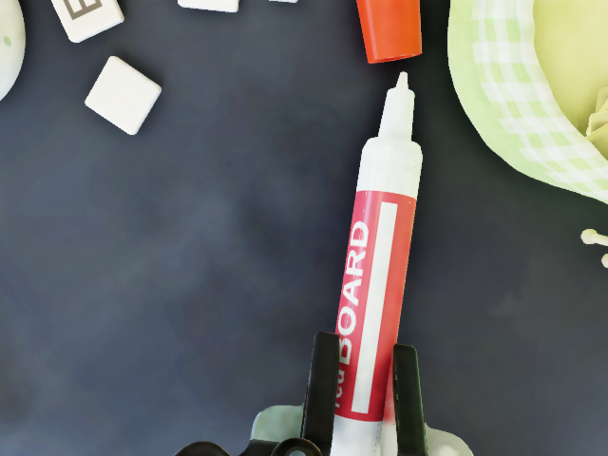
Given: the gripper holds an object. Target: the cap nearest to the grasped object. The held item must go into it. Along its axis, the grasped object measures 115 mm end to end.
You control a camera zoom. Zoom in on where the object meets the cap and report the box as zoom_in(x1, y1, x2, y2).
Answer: zoom_in(310, 0, 480, 170)
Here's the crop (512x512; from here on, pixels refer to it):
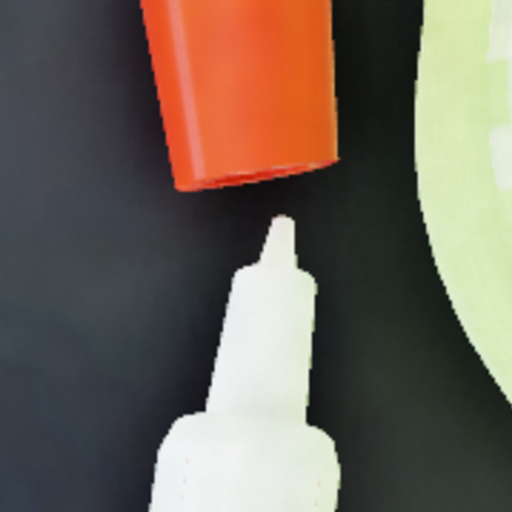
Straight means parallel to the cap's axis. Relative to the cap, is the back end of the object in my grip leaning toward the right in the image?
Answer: No
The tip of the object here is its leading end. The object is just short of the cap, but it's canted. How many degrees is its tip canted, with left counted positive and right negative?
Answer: -14°
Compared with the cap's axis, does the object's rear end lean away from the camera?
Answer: No
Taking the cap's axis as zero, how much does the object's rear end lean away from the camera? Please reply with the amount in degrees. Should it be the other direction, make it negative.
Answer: -19
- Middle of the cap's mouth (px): [256, 175]
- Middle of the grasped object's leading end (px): [283, 219]
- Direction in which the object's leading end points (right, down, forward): [0.15, -0.99, 0.07]
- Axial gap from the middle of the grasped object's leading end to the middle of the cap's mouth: 4.6 mm
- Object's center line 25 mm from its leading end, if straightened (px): [312, 466]
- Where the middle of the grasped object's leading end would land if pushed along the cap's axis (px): [278, 171]
